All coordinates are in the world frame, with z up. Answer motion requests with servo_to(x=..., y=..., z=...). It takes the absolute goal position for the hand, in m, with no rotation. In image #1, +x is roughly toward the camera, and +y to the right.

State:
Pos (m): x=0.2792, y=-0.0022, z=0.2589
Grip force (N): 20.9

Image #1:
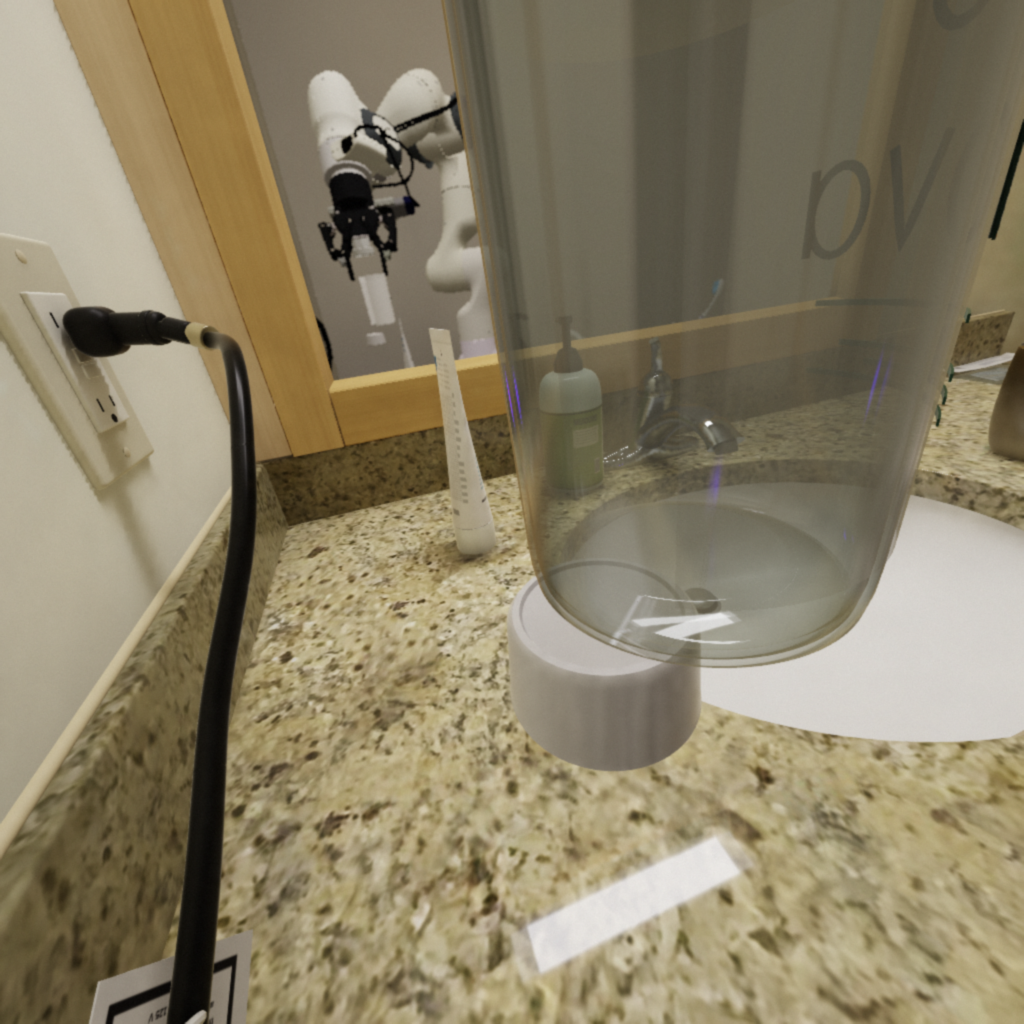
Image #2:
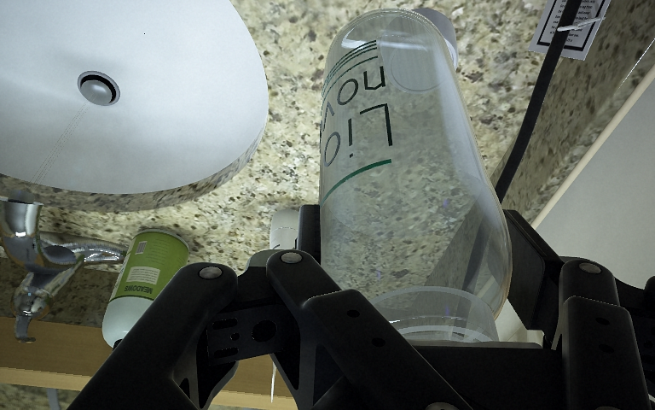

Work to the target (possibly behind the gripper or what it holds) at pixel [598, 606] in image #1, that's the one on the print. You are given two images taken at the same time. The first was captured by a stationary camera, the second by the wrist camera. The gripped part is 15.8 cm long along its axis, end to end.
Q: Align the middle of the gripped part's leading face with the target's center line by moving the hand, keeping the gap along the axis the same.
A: servo_to(x=0.2877, y=-0.0177, z=0.2589)
